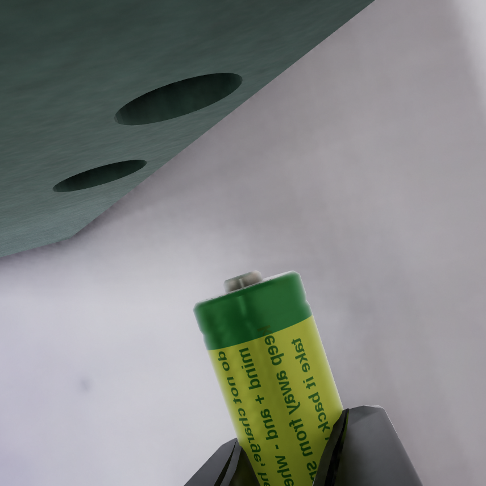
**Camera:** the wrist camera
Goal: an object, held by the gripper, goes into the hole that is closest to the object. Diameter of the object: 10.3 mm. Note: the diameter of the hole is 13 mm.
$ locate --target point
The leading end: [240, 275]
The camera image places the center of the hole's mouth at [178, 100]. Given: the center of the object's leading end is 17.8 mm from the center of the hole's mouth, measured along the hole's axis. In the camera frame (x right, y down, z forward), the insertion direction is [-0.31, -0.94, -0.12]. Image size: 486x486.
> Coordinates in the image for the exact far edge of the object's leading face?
[240, 274]

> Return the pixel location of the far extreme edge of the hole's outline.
[183, 115]

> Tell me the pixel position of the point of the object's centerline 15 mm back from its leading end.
[291, 428]

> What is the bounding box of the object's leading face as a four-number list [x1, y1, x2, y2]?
[187, 257, 293, 293]

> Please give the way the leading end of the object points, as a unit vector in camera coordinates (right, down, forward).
[-0.32, -0.94, -0.13]

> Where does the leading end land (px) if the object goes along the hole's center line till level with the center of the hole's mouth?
[177, 80]

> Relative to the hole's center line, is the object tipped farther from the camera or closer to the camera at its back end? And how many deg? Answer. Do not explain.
farther, 0.3 degrees

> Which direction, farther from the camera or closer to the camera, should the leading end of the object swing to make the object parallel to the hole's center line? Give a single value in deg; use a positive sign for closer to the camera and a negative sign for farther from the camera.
-0.3

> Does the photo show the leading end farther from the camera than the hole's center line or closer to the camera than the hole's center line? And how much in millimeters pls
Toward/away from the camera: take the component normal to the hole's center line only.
closer, 7 mm

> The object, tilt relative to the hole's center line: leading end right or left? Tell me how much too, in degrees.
left, 0.6 degrees
